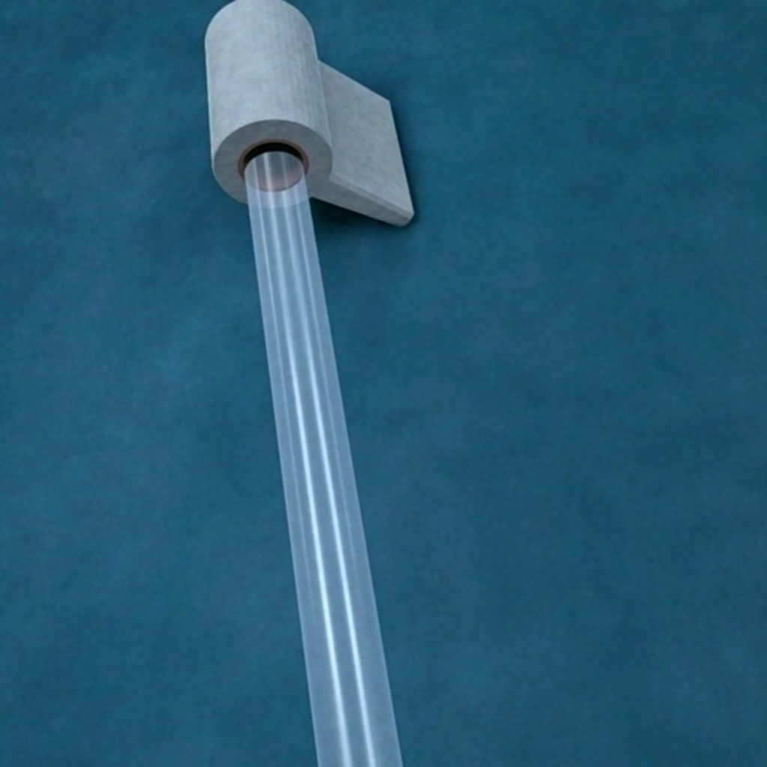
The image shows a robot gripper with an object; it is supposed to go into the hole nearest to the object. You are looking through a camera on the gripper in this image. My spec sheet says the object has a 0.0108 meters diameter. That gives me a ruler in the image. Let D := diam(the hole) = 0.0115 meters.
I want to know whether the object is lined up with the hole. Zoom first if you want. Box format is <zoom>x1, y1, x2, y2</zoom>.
<zoom>140, 100, 400, 360</zoom>
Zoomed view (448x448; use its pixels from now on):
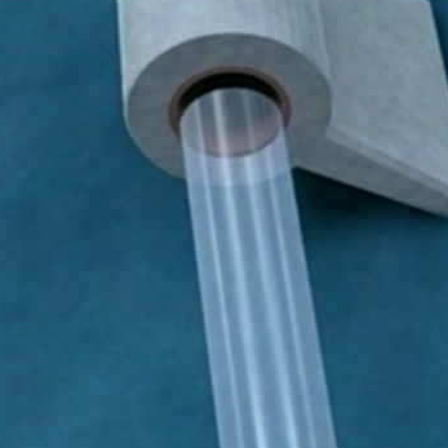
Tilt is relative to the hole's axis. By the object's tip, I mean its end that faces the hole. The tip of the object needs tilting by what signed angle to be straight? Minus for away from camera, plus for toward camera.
-4°
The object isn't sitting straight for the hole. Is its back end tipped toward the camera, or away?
Away
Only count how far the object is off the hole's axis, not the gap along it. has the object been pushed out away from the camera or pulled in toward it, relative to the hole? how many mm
pushed out away from the camera, 1.1 mm
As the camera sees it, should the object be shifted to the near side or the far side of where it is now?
the near side
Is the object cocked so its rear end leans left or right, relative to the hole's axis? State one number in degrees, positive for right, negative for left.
2
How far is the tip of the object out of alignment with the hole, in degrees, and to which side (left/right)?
2 degrees, left
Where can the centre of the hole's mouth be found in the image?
(230, 113)
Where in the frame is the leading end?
(231, 124)
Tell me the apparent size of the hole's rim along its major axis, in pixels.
108 px
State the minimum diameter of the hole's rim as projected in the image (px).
80 px
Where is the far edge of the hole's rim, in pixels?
(234, 152)
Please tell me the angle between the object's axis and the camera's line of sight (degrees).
48°
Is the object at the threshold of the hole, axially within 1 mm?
Yes
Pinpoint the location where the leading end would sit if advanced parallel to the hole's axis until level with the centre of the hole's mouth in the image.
(231, 121)
